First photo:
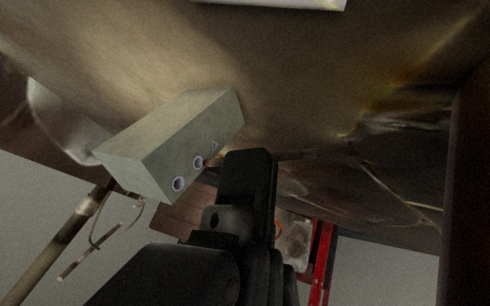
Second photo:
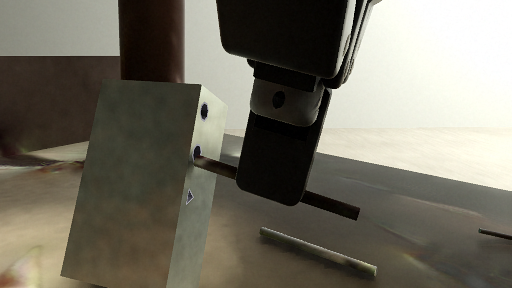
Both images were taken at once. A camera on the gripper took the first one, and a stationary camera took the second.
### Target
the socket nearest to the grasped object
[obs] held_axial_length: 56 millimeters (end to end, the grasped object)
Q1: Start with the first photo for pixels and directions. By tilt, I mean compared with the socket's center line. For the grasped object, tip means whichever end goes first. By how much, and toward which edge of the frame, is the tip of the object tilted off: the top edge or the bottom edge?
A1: 11° toward the bottom edge
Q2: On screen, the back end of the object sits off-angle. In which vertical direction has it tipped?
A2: Up
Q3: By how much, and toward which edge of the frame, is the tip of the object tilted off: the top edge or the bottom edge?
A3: 11° toward the bottom edge
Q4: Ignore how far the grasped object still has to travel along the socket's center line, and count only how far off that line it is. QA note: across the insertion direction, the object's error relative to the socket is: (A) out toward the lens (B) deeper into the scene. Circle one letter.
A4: B
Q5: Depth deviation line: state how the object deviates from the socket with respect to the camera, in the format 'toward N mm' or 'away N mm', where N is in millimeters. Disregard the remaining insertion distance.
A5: away 3 mm
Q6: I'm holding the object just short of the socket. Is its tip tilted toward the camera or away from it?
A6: Toward the camera.
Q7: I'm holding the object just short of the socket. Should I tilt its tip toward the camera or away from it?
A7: Away from the camera.
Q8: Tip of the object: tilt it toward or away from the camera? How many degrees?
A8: Away, 3°
